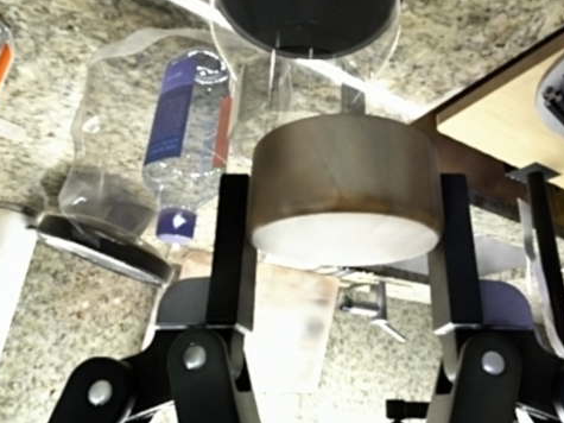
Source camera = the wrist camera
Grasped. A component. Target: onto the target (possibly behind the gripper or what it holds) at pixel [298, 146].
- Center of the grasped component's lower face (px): (344, 161)
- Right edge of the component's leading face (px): (434, 163)
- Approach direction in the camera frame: [0.02, -0.90, 0.43]
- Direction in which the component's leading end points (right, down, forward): [0.01, -0.92, 0.40]
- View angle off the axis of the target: 60°
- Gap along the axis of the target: 12.2 mm
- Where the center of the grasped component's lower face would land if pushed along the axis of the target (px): (344, 123)
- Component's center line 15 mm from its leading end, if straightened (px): (344, 213)
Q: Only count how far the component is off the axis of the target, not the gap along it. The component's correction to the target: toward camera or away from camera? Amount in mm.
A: Away from camera, 14.0 mm.
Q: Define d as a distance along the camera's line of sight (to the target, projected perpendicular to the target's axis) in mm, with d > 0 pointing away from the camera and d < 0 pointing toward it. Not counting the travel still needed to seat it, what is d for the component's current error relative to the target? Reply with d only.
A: -14.0
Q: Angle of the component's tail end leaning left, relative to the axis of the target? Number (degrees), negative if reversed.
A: -1
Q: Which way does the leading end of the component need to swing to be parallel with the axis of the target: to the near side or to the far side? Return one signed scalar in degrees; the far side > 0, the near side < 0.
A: +2
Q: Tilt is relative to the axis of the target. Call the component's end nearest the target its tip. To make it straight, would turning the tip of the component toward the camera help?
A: No
